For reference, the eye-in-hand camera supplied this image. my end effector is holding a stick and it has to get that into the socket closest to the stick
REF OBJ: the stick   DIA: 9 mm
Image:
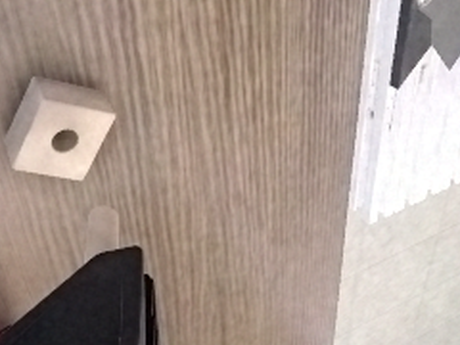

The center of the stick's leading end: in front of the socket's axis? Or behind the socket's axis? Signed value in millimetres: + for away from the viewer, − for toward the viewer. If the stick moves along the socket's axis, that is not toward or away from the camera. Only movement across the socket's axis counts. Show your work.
Leading end at (103, 217), socket at (65, 141)
Gap along the axis ≈ 32.4 mm
Pushed straight in, it lands at (74, 150)
Its miss has a component of 11.5 px away from the viewer
Scale that way ≈ 2.18 px/mm
Offset = 11.5 / 2.18 = 5.3 mm
So: 5.3

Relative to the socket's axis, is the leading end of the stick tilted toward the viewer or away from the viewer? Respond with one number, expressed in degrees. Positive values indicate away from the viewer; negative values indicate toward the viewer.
11

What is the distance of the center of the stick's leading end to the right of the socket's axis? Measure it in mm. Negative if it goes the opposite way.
1.7

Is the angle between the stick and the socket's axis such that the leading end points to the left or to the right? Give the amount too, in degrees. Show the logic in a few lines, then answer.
Leading end at (103, 217)
10 mm back along its center line: (102, 242)
If it were straight, that would be at (114, 243)
The difference has a component of 11.2 px to the left
At about 3.61 px/mm, that's 11.2 / 3.61 = 3.1 mm
Its tail end leans asin(3.1 / 10) = 18° that way, so its leading end points to the right
So: right, 18°
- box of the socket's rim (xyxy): [51, 130, 78, 152]
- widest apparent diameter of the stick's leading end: 30 px
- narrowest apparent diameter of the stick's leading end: 24 px
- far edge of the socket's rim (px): (69, 151)
